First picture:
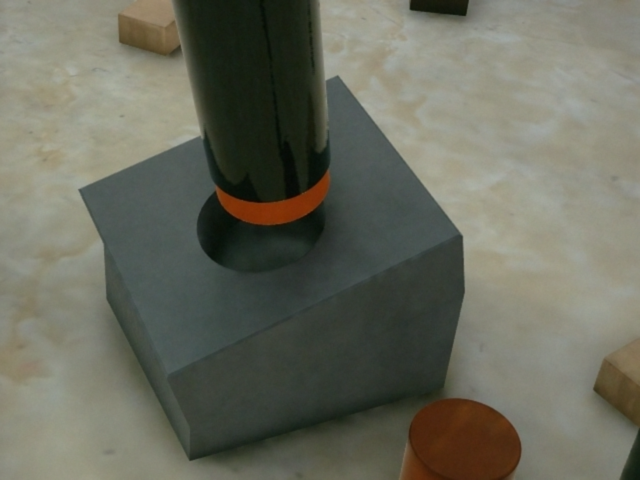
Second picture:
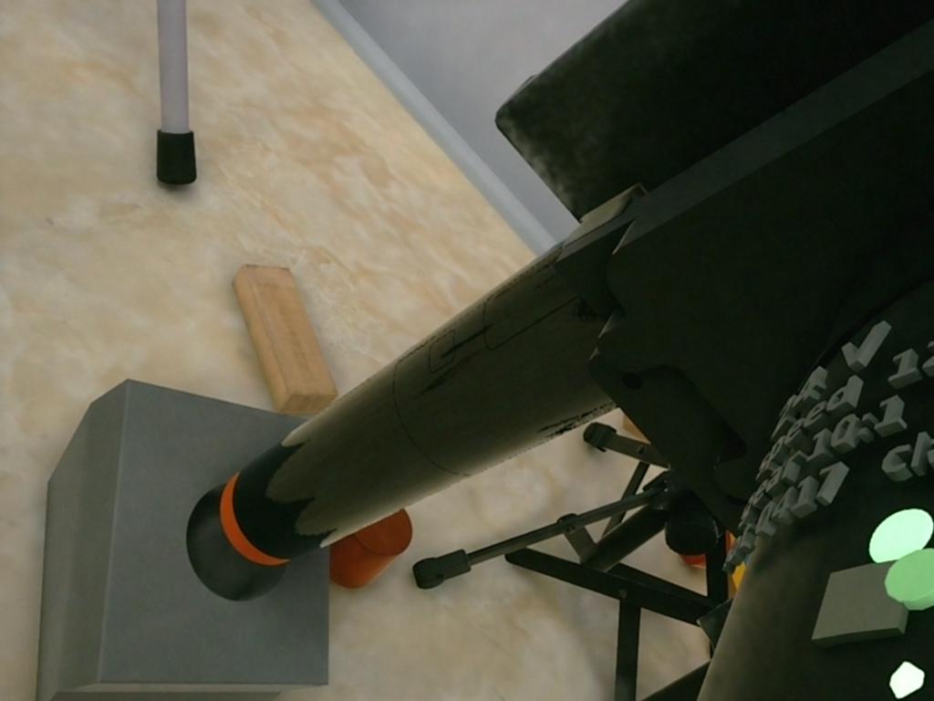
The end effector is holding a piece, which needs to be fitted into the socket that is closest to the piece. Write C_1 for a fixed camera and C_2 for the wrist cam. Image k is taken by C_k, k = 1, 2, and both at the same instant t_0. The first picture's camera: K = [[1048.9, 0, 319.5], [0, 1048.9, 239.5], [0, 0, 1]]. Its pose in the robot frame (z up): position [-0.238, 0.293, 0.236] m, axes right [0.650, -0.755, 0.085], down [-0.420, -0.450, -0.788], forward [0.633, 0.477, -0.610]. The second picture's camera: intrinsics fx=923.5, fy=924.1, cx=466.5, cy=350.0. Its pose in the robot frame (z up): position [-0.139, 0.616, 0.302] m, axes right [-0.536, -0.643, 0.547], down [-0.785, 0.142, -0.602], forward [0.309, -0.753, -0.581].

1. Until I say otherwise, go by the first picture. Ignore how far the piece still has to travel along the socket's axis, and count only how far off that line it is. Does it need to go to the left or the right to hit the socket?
left
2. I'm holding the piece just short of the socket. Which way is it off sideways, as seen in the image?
Right.
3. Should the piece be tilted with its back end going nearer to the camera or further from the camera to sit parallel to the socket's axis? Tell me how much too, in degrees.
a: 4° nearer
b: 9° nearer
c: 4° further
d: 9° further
a
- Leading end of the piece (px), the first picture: [273, 186]
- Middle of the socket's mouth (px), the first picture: [260, 219]
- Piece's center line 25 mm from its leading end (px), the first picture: [263, 116]
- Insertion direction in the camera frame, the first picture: [0.13, 0.61, 0.78]
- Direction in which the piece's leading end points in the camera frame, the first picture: [0.07, 0.68, 0.73]
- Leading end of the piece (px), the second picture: [265, 515]
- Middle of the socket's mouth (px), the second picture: [240, 540]
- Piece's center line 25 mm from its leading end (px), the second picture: [307, 490]
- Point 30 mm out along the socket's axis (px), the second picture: [294, 521]
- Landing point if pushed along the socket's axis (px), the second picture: [244, 523]
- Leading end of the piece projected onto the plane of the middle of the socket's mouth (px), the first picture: [280, 213]
